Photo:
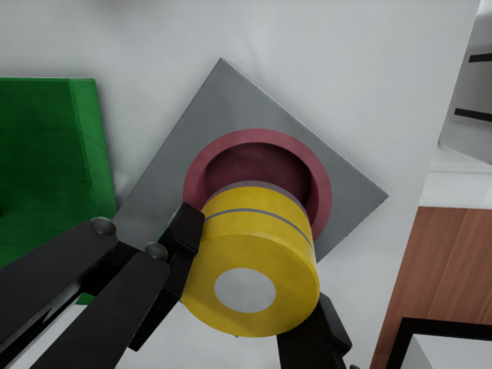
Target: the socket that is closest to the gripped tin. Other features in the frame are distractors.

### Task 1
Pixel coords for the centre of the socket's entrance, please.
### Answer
[256, 203]

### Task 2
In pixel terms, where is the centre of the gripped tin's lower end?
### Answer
[253, 229]

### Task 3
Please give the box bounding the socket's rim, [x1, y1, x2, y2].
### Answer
[195, 142, 318, 255]

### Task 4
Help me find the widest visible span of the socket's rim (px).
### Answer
124 px

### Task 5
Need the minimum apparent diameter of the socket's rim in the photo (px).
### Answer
113 px

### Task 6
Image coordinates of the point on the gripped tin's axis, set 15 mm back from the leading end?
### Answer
[249, 259]

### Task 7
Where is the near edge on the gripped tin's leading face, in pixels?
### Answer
[256, 180]

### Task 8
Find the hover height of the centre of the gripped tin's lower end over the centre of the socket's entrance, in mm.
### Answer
2.4 mm

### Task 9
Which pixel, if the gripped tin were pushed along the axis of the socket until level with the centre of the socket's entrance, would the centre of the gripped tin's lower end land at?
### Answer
[254, 226]

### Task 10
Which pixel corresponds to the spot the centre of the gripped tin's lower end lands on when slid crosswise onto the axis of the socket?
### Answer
[255, 206]

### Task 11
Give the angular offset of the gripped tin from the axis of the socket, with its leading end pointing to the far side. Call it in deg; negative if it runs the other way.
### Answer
-6.5

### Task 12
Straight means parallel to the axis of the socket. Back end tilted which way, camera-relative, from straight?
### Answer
Away from the camera.

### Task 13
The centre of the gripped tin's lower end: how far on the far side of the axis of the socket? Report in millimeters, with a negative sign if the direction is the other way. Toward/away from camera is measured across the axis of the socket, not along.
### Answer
8.8

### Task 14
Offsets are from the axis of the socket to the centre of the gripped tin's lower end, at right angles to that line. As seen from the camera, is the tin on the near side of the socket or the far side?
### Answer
far

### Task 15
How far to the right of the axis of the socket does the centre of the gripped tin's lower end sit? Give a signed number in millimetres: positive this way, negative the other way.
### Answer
-0.2

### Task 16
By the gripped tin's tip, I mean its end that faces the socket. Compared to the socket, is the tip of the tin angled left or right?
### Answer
Right.

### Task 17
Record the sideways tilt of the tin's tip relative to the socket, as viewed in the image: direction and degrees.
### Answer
Right, 2.5°
